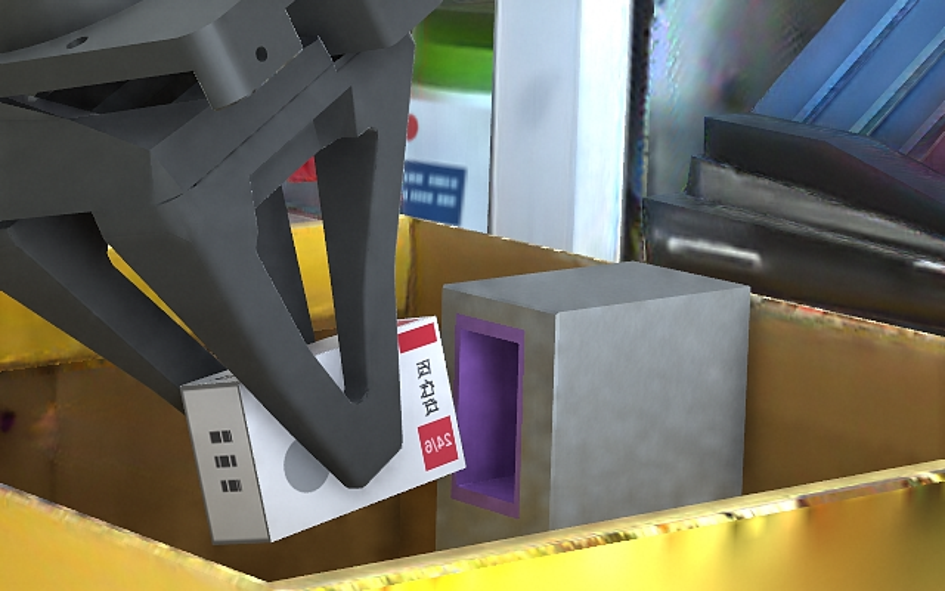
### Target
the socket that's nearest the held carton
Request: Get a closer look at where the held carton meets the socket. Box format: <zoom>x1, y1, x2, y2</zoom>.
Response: <zoom>100, 21, 670, 591</zoom>
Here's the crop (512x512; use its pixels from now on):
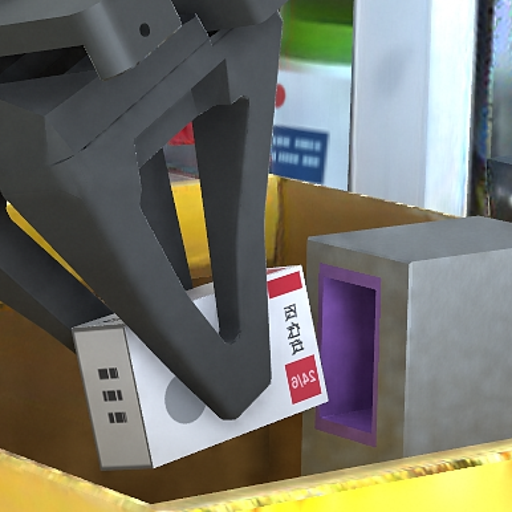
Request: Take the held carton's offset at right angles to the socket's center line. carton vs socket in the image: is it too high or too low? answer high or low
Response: high
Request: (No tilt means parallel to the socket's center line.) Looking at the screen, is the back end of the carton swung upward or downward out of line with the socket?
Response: downward
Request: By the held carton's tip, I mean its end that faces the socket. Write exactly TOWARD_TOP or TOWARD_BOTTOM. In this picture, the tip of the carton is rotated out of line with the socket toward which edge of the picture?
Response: TOWARD_TOP
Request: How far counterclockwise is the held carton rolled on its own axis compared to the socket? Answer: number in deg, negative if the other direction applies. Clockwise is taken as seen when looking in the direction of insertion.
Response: 12
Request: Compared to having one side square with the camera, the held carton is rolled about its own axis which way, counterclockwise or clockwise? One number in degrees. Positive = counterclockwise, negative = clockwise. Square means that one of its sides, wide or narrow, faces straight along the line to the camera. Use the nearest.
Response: -11
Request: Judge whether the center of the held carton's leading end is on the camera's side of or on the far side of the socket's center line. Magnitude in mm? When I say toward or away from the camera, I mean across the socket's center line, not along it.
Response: 4 mm to the camera's side
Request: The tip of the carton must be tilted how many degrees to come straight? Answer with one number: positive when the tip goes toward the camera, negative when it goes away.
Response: +8°
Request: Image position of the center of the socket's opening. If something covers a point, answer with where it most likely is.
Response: (347, 354)
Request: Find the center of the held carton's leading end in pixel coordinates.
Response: (291, 334)
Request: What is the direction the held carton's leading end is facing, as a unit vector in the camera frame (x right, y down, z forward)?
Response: [0.63, -0.21, 0.75]
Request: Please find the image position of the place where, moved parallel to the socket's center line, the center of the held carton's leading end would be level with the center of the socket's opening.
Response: (355, 324)
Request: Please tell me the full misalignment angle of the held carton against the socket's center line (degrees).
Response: 11
